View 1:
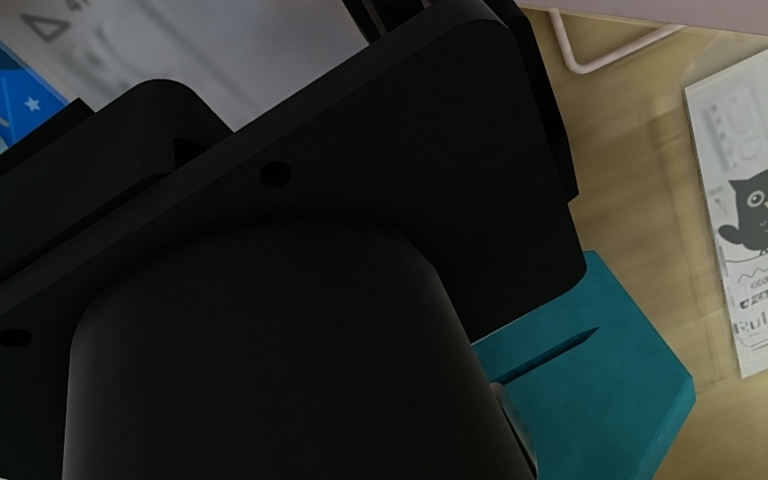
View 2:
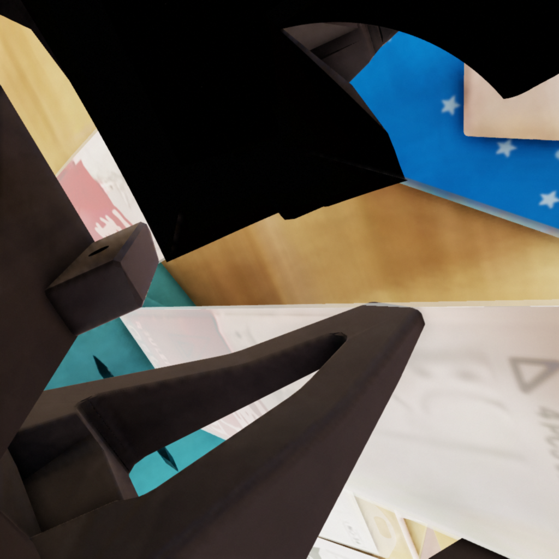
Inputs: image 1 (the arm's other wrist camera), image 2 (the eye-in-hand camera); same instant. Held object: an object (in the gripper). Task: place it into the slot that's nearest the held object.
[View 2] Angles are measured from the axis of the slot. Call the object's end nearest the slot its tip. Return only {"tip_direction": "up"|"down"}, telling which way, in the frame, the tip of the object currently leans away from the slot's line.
{"tip_direction": "down"}

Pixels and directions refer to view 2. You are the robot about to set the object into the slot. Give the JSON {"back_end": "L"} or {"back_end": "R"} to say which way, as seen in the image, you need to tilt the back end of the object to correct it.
{"back_end": "L"}

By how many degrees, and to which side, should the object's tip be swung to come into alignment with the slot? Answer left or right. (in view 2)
6.7 degrees, right

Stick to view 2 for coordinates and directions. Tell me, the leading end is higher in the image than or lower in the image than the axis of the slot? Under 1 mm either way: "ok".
higher

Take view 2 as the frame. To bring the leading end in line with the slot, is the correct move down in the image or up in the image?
down

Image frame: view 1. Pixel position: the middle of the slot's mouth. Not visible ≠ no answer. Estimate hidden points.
(514, 374)

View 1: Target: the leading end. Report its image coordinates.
(463, 350)

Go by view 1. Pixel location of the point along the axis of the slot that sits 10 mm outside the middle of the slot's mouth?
(507, 366)

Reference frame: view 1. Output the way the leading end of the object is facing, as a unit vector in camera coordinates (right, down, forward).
[0.50, 0.60, 0.63]

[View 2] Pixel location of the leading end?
(155, 370)

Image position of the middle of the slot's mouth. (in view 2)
(137, 416)

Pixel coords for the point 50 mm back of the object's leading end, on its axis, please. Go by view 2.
(198, 381)

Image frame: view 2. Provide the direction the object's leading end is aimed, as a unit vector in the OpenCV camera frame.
[-0.62, 0.06, 0.78]

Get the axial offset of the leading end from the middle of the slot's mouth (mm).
1.4 mm

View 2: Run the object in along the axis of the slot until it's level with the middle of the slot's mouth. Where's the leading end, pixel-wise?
(155, 369)

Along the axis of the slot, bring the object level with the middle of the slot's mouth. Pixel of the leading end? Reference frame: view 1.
(464, 351)
